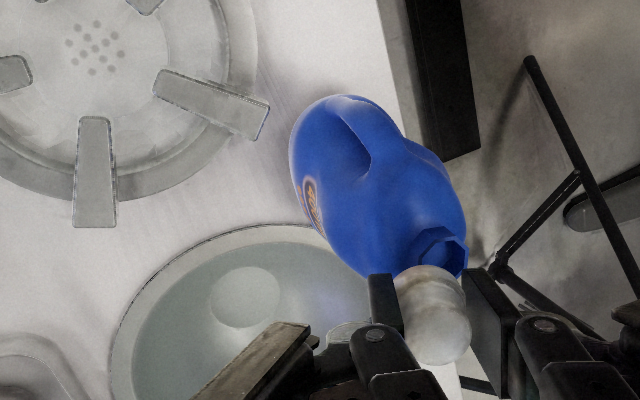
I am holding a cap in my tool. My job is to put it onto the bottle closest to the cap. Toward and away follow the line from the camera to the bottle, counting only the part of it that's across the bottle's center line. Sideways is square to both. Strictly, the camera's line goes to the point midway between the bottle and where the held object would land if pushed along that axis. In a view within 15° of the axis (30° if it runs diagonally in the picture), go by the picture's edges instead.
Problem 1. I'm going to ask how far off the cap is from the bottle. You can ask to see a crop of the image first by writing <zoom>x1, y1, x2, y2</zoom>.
<zoom>310, 190, 520, 400</zoom>
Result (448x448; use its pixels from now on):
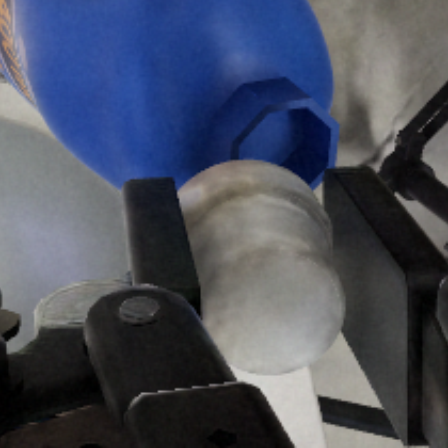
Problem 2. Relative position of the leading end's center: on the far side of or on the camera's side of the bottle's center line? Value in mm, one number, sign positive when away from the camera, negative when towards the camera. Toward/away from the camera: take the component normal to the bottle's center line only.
0
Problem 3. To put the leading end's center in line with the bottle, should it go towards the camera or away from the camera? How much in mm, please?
0 mm
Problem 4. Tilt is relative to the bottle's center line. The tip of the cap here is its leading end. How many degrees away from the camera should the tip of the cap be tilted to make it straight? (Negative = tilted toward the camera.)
-18°
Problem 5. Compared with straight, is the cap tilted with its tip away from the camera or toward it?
It's tilted with its tip away from the camera.
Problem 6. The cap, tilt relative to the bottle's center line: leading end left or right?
right
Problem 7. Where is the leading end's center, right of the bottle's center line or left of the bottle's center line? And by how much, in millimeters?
left, 13 mm
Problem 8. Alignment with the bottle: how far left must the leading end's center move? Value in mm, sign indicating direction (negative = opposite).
-13
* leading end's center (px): (242, 235)
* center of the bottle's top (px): (285, 155)
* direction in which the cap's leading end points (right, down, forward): [0.02, -0.25, 0.97]
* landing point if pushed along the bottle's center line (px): (225, 215)
